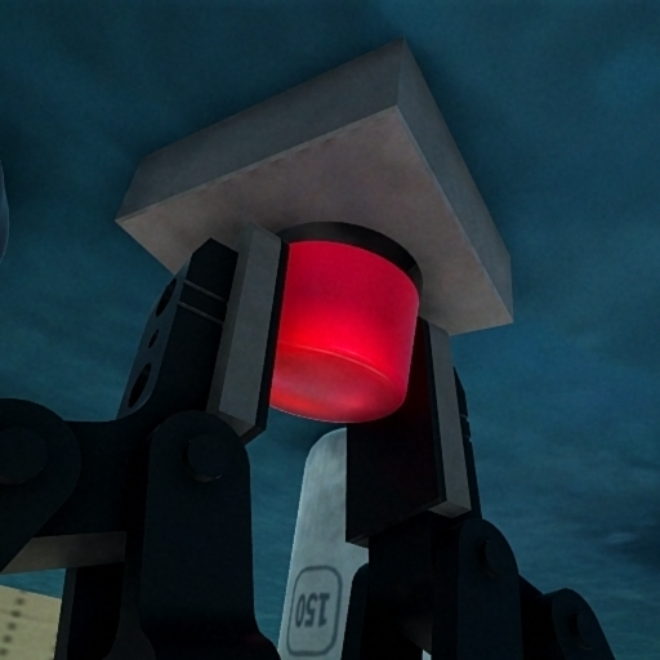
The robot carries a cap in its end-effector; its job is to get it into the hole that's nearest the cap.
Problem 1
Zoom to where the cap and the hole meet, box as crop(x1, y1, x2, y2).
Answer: crop(220, 90, 550, 420)
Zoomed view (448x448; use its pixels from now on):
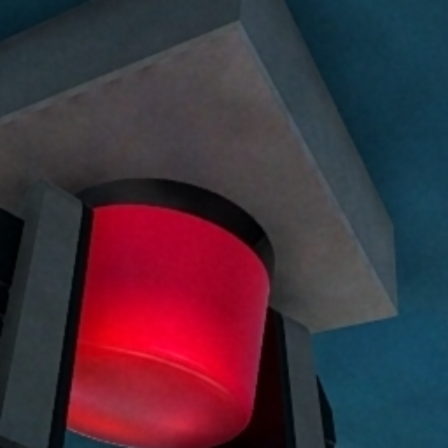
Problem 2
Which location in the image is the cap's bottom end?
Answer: (155, 276)
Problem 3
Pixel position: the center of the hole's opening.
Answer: (157, 261)
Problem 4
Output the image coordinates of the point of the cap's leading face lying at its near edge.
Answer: (165, 208)
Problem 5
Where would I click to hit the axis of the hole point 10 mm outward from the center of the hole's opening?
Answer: (149, 320)
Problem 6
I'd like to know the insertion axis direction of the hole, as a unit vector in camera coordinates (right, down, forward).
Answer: [0.12, -0.81, 0.57]
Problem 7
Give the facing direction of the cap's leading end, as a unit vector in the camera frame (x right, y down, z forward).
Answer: [0.18, -0.86, 0.48]
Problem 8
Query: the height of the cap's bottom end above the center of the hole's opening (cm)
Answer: 0.45 cm
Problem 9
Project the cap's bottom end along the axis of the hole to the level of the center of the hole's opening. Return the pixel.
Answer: (159, 250)
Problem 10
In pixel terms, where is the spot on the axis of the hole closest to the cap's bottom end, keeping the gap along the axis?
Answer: (154, 287)
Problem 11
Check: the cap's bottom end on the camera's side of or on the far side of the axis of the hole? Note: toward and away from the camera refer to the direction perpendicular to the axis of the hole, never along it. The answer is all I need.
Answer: camera's side
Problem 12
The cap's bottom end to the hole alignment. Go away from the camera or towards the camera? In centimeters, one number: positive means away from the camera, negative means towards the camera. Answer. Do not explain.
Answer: 0.24
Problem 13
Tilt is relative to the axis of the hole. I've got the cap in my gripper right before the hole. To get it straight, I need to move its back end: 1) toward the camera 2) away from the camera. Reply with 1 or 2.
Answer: 1
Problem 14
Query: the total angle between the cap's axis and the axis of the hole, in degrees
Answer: 6.3°
